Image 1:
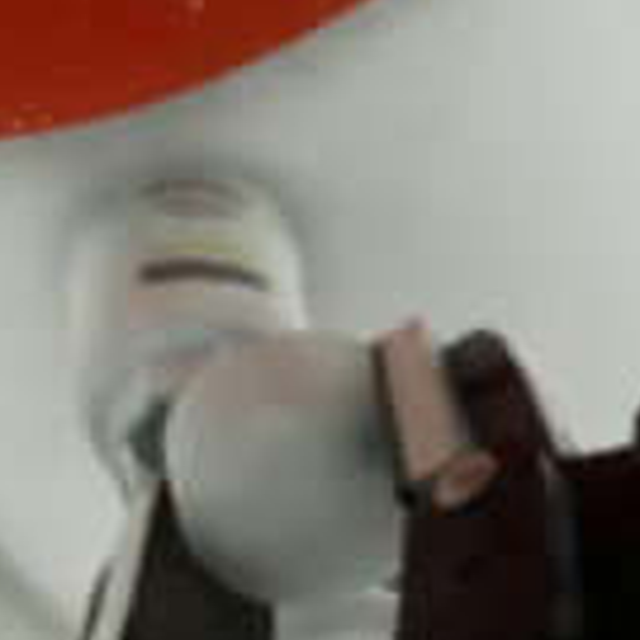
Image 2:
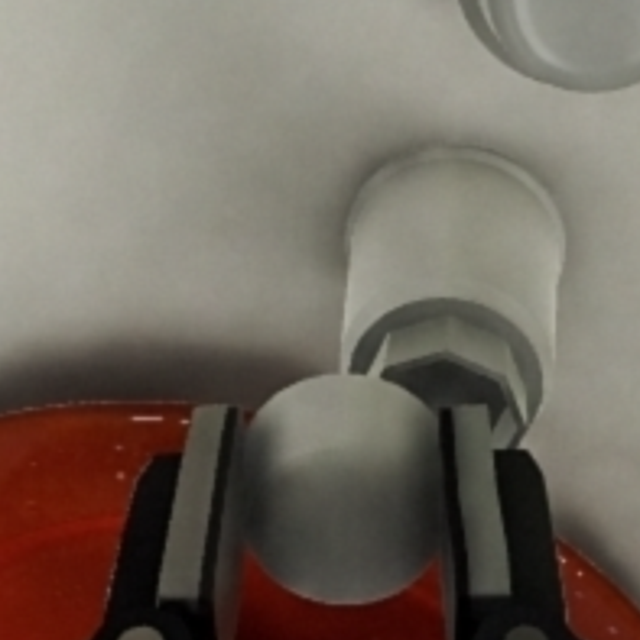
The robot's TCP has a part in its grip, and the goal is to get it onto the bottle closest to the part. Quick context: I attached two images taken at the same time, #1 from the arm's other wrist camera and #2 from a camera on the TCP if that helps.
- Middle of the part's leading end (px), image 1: (298, 444)
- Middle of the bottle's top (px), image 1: (206, 464)
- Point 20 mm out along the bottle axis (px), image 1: (219, 555)
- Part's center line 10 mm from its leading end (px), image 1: (307, 496)
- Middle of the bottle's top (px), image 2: (442, 423)
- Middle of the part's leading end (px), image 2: (345, 467)
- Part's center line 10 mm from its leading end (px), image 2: (344, 507)
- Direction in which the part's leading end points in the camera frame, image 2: [0.04, -0.35, 0.93]
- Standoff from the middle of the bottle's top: 0.0109 m
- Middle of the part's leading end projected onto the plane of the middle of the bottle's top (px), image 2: (353, 426)
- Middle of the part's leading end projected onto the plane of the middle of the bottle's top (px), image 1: (286, 400)
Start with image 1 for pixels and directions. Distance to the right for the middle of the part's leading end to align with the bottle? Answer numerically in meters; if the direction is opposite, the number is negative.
-0.0119
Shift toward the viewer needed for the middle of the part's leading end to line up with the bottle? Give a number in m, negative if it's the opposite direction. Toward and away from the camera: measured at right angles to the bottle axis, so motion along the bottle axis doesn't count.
-0.0075
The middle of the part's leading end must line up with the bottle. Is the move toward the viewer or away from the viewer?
Away
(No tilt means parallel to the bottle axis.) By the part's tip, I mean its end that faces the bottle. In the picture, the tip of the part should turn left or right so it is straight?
left
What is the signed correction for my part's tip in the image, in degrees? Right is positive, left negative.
-3.4°
